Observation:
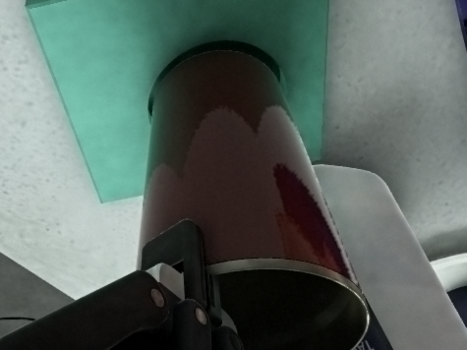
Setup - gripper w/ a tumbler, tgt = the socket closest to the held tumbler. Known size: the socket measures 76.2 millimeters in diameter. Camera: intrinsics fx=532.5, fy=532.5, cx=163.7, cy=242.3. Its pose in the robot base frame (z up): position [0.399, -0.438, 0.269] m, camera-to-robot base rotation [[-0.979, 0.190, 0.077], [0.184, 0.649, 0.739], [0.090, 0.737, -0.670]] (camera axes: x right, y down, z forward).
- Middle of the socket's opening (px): [217, 106]
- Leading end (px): [216, 106]
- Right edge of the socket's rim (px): [286, 85]
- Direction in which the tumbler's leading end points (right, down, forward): [-0.02, -0.77, 0.63]
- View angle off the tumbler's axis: 36.8 degrees
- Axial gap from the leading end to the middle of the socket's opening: 4.7 mm
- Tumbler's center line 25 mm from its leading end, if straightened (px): [224, 134]
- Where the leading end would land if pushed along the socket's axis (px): [215, 102]

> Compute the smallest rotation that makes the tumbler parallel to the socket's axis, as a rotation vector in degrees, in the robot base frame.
[2, -5, 0]

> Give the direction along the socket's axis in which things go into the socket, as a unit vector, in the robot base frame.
[0.00, 0.00, -1.00]

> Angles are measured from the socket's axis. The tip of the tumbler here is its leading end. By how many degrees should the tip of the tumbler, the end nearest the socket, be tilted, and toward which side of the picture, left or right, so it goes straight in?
4.8° to the left

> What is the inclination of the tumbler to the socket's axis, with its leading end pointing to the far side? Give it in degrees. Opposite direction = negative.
-1.5

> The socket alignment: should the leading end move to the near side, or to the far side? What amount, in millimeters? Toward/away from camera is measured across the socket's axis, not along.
Far side, 3.4 mm

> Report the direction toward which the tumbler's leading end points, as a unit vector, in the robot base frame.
[-0.08, -0.04, -1.00]

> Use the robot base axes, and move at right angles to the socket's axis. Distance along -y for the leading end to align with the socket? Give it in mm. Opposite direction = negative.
-3.3
